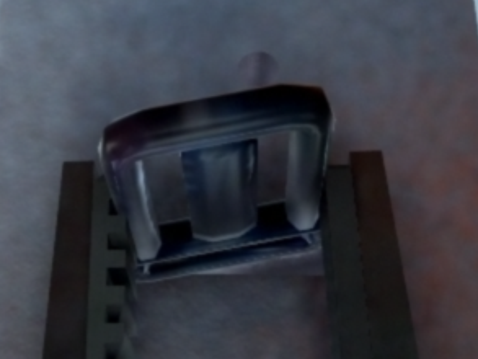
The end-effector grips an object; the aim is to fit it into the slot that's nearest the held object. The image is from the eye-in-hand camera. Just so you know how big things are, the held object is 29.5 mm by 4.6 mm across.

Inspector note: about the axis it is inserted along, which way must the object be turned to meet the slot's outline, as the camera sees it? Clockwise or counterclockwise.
clockwise
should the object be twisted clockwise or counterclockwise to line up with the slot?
clockwise
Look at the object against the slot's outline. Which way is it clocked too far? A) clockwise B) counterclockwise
B
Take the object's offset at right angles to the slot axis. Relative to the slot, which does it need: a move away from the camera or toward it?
away
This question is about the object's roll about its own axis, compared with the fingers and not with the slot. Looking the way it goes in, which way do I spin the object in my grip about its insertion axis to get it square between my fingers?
Clockwise
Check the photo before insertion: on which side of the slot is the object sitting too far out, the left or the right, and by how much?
The left, 4.8 mm
